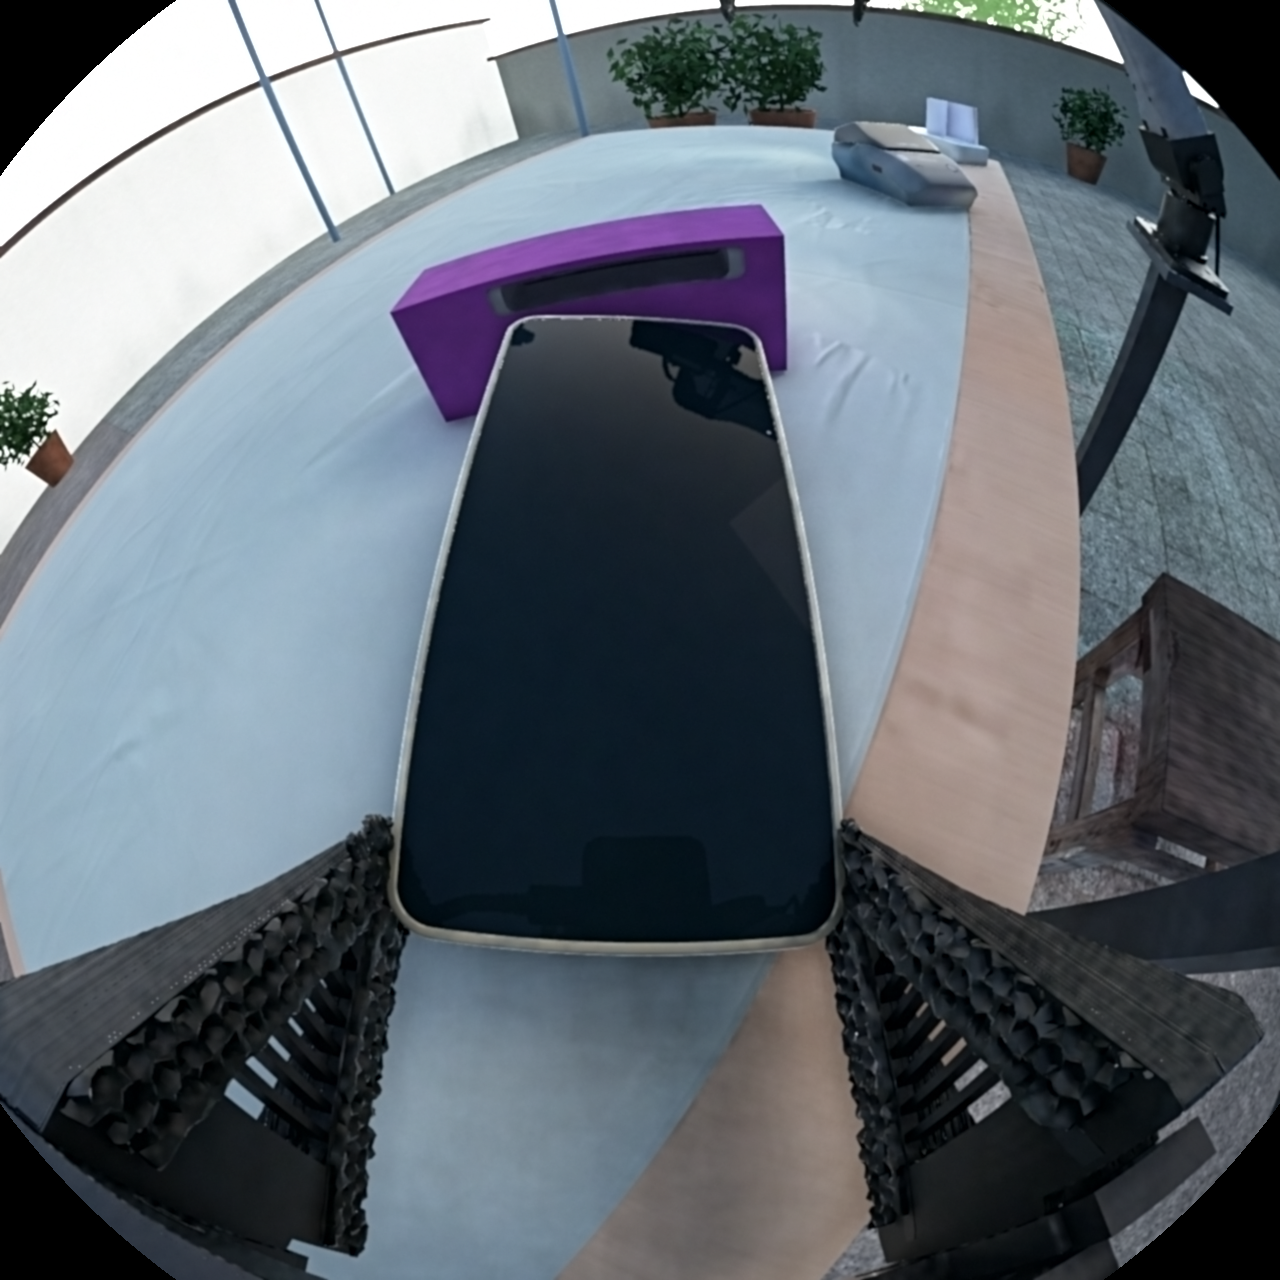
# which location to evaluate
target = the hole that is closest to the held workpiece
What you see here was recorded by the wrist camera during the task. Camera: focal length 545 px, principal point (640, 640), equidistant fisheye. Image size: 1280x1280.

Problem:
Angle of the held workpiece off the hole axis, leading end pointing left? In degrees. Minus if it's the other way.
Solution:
0
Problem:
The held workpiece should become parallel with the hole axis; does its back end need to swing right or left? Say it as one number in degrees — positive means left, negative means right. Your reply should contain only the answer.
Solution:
0
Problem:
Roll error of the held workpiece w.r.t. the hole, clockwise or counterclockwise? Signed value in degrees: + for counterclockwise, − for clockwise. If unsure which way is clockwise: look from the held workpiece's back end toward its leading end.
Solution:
-13
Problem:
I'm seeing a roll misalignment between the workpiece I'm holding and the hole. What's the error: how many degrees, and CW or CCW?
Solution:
13° CW
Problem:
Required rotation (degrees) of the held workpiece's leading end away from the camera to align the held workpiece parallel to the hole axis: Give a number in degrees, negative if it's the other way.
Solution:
+4
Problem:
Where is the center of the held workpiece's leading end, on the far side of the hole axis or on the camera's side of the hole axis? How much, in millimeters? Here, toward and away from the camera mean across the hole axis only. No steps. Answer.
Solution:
9.3 mm to the far side
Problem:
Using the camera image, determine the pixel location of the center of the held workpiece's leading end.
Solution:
(634, 328)
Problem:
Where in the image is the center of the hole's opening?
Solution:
(613, 277)
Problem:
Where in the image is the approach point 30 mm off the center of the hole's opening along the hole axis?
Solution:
(609, 312)
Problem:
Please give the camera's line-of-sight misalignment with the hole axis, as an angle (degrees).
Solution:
22
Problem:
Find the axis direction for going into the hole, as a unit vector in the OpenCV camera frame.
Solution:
[0.00, -0.86, 0.50]
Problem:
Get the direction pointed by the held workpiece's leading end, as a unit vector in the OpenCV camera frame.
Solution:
[0.01, -0.90, 0.44]
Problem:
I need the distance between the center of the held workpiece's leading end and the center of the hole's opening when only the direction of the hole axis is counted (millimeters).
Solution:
22.1
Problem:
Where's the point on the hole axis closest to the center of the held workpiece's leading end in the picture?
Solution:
(610, 301)
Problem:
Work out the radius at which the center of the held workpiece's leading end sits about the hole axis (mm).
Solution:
12.3
